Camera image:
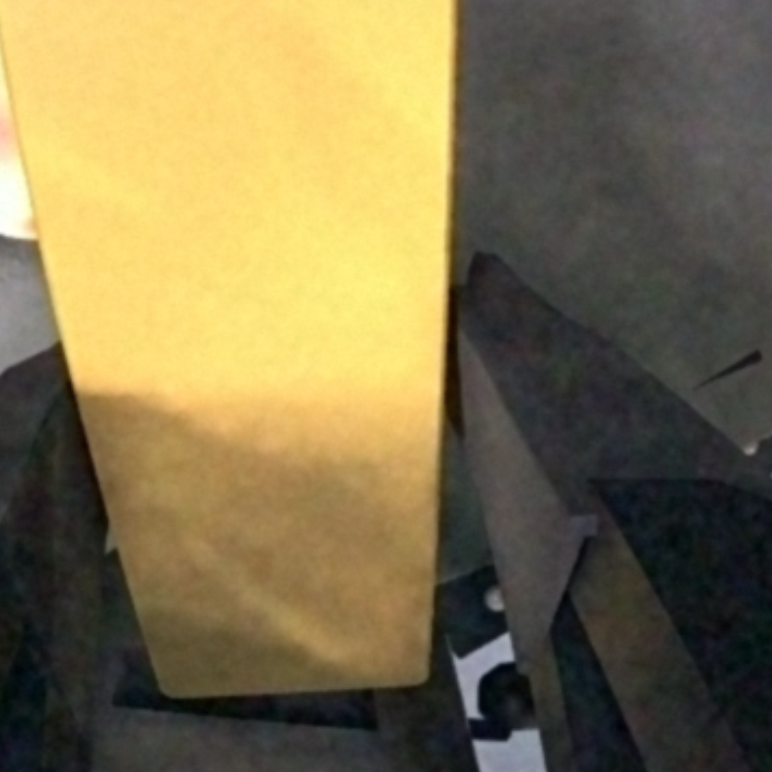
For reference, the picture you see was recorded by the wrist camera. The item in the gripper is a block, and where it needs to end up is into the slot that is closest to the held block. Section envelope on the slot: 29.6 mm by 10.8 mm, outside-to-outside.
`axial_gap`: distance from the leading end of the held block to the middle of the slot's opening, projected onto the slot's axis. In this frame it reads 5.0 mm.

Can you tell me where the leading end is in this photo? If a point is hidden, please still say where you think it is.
[294, 658]
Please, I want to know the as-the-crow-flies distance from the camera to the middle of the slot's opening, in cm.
9.9 cm
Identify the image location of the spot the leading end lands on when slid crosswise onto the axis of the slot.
[251, 653]
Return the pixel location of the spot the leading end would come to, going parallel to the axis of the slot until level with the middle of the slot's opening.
[288, 692]
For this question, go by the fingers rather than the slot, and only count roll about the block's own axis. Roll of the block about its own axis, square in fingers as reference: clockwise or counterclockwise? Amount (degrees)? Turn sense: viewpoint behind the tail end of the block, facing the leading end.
0.9 degrees clockwise
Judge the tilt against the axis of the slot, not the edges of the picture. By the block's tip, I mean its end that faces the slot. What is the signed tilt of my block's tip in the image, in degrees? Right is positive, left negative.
10.8°
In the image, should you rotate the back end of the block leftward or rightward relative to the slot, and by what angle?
Rightward, 10.8°
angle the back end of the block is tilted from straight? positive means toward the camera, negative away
+12.2°
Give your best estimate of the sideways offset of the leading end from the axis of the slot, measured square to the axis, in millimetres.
4.8
